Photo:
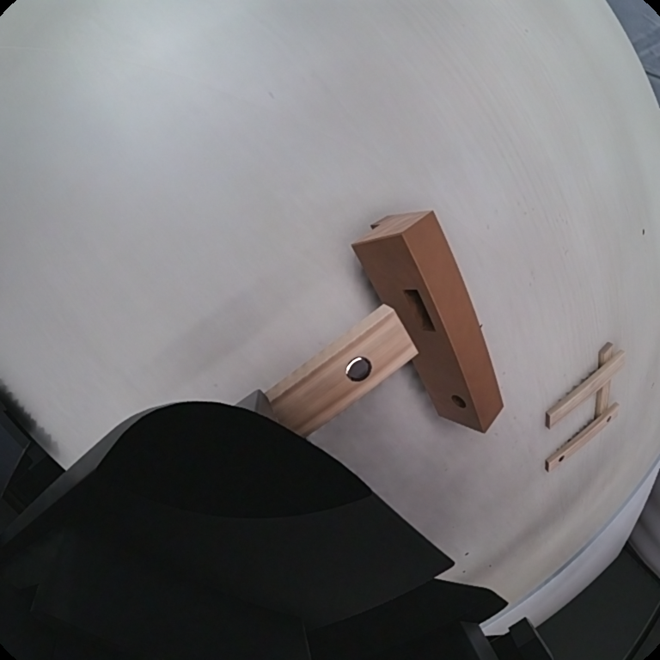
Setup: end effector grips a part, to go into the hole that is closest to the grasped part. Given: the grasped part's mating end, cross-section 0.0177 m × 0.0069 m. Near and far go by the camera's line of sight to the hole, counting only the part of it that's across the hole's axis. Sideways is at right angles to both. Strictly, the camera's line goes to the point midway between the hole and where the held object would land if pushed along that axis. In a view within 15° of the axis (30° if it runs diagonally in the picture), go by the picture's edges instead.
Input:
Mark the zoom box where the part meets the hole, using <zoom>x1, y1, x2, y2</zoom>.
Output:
<zoom>200, 220, 530, 550</zoom>
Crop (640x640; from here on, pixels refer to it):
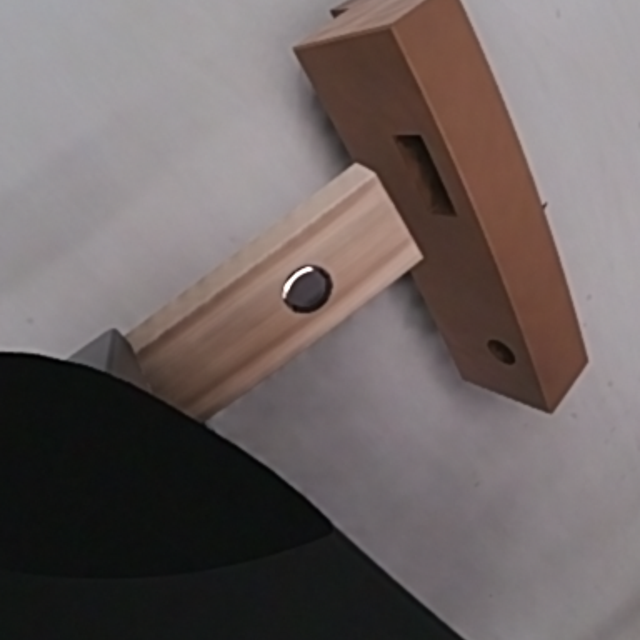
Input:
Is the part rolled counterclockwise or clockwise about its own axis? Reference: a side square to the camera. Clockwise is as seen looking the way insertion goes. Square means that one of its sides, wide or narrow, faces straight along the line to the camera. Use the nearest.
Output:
clockwise
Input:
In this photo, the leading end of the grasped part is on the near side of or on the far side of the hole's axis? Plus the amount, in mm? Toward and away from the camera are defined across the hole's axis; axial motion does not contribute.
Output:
near side, 15.4 mm
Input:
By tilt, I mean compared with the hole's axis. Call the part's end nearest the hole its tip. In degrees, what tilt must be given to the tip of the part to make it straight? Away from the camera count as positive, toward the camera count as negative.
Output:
+16°
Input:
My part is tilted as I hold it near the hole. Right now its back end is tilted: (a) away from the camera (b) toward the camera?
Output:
a
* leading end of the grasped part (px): [391, 210]
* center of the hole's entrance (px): [425, 176]
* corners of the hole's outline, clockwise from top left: [391, 134], [420, 134], [458, 217], [428, 213]
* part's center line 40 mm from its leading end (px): [186, 365]
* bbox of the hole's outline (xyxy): [391, 134, 458, 217]
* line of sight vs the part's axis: 77°
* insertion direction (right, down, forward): [0.73, -0.60, 0.33]
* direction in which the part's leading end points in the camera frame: [0.80, -0.60, 0.04]
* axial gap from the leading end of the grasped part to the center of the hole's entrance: 19.3 mm
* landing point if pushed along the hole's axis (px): [460, 143]
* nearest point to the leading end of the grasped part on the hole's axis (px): [360, 238]
